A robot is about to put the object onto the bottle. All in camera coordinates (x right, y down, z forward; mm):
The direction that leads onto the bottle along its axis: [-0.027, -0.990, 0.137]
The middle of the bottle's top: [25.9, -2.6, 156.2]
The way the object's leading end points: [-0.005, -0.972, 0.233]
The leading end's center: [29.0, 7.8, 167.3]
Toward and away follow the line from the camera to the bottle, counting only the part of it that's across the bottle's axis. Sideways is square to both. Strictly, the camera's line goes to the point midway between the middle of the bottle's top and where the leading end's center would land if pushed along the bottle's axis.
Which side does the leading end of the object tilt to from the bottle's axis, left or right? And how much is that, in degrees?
0°
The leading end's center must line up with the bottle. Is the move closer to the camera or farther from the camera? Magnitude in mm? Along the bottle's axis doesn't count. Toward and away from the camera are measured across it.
Closer, 12.7 mm
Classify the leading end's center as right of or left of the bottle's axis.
Right
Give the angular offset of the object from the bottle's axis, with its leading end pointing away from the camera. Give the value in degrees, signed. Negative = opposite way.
6
